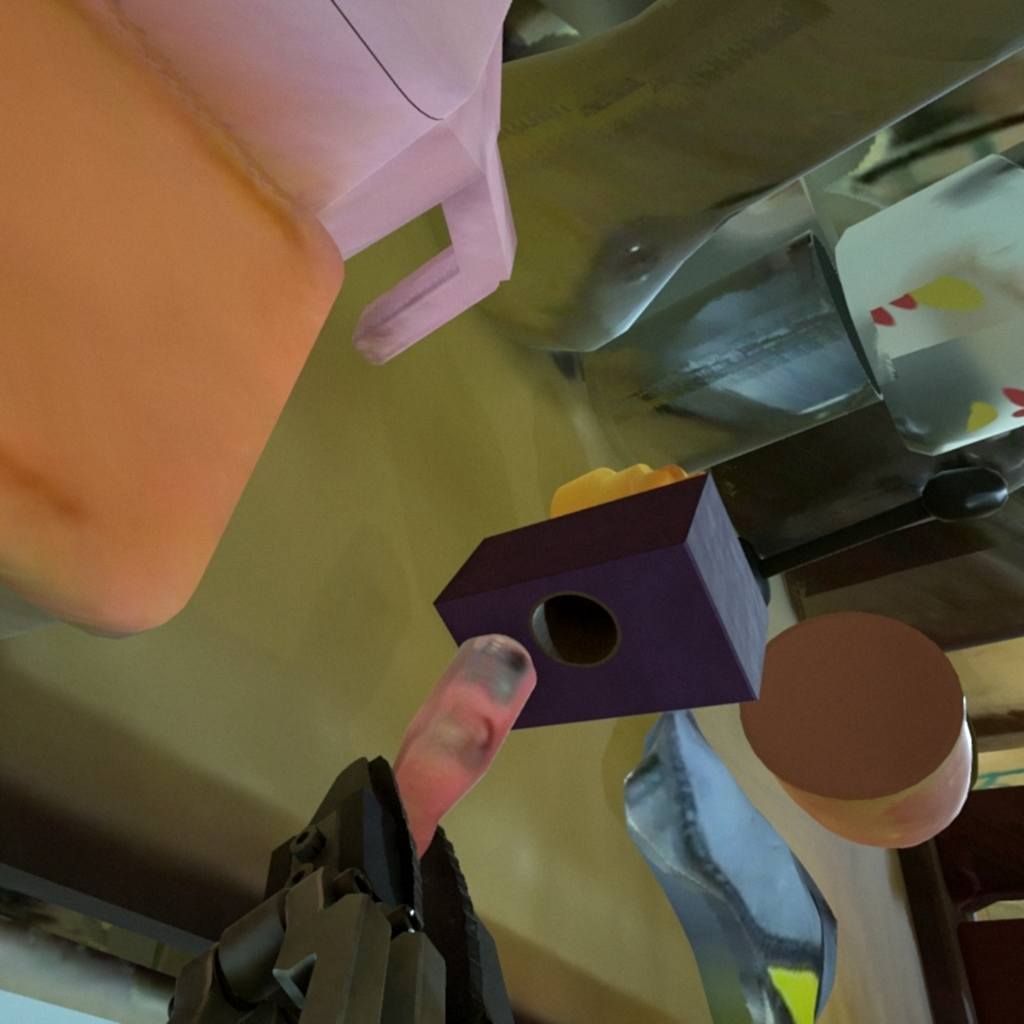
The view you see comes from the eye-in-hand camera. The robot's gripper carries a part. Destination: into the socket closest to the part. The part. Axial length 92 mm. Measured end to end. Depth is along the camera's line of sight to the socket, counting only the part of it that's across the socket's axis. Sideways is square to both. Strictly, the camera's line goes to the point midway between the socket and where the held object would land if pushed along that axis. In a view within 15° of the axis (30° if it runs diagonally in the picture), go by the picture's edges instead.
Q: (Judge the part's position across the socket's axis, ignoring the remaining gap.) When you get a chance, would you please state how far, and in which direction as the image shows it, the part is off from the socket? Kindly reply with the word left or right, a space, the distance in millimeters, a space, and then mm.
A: left 13.7 mm
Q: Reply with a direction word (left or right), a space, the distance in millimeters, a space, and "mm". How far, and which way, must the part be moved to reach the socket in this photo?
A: right 13.7 mm
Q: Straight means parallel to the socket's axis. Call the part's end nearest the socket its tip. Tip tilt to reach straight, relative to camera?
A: 9° away from the camera.
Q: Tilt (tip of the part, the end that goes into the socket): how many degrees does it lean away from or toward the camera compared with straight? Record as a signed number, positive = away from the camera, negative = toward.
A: -9°
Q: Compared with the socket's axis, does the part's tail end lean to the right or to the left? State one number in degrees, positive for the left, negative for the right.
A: 1
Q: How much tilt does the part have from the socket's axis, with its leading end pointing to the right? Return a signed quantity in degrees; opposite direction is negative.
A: 1
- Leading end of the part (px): [505, 653]
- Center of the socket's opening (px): [574, 630]
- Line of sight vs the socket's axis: 41°
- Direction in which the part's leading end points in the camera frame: [0.43, -0.57, 0.70]
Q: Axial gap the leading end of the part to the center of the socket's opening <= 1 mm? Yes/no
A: No
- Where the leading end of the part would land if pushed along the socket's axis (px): [527, 617]
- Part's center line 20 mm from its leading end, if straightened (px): [475, 704]
